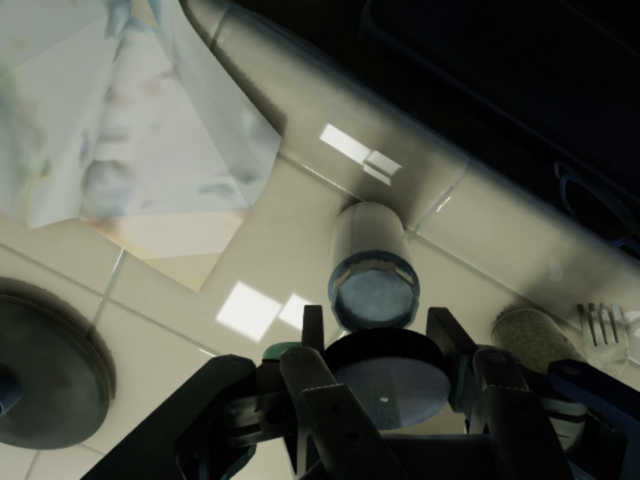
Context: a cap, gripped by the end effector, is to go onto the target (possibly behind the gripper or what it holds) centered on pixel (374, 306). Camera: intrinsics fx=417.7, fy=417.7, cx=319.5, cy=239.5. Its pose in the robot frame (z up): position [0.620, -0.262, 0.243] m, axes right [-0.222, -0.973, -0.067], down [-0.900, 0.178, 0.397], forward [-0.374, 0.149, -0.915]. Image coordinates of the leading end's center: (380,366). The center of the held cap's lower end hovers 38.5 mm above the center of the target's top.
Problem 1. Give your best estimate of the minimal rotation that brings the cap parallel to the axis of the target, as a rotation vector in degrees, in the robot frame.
[0, 16, 0]
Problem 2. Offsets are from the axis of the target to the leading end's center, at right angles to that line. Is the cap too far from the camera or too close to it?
Too far from the camera, by 1 mm.
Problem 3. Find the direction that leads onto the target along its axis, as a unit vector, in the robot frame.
[0.00, 0.00, -1.00]
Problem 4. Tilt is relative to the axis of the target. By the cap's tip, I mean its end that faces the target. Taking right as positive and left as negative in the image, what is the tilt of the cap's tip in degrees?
-2°
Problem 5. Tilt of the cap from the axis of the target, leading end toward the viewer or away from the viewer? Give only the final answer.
toward
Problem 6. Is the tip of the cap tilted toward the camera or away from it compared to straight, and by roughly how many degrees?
Toward the camera, 16°
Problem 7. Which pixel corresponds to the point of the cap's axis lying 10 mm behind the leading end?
(383,392)
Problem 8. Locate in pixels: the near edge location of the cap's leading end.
(376,326)
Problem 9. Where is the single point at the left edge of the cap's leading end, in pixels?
(318,372)
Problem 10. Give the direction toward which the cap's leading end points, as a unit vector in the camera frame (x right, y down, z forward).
[0.00, -0.63, 0.78]
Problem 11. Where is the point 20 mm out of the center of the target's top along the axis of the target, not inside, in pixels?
(377,333)
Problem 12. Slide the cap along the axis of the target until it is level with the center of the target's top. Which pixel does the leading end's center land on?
(374,307)
